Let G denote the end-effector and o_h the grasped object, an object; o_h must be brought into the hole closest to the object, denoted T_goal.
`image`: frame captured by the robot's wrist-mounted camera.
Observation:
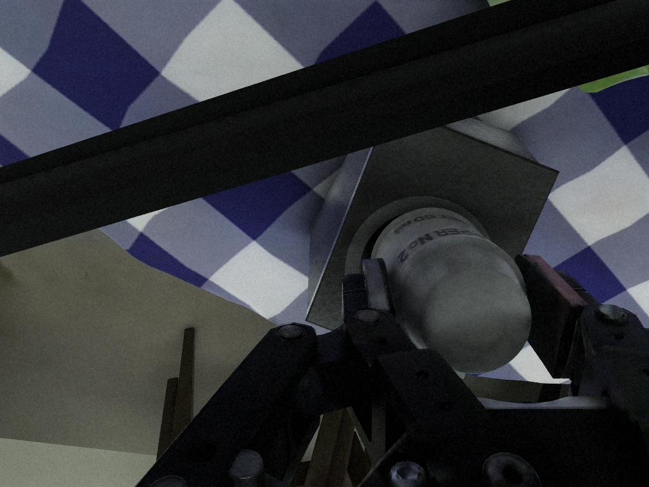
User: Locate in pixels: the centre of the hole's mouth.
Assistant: (420, 271)
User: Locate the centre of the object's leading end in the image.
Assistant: (429, 266)
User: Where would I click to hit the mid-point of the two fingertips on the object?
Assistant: (445, 281)
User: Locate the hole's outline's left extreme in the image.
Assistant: (359, 271)
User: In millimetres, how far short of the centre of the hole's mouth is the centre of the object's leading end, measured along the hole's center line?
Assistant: 1.2 mm
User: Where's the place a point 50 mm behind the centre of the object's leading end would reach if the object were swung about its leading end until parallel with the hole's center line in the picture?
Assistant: (458, 301)
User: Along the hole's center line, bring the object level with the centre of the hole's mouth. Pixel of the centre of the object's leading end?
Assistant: (428, 265)
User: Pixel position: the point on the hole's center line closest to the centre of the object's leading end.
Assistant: (420, 272)
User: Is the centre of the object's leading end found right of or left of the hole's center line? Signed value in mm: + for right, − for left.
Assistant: 3.2
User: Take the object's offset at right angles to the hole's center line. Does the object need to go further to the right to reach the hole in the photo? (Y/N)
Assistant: N
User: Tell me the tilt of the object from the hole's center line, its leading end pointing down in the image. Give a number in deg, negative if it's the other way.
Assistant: 0
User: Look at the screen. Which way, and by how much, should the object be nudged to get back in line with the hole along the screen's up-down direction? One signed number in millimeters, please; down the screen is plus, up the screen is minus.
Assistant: +2.3 mm
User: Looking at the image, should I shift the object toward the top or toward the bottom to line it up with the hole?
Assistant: Shift it toward the bottom of the image.
